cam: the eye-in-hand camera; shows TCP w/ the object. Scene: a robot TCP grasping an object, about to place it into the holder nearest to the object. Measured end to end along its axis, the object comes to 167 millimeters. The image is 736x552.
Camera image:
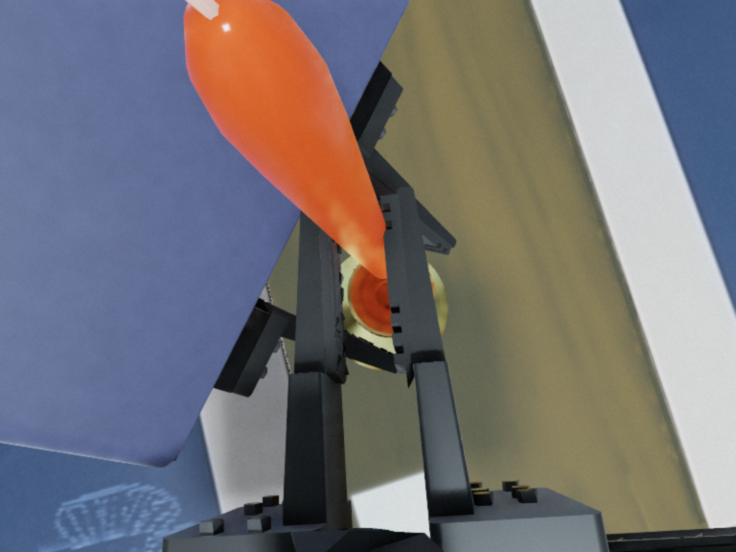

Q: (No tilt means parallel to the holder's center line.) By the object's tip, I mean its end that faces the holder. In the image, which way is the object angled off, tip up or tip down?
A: Tip up

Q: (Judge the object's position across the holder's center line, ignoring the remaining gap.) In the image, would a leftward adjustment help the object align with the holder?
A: No

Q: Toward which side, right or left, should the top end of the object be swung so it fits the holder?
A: right

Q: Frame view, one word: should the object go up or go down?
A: down

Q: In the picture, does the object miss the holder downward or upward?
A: It misses upward in the picture.
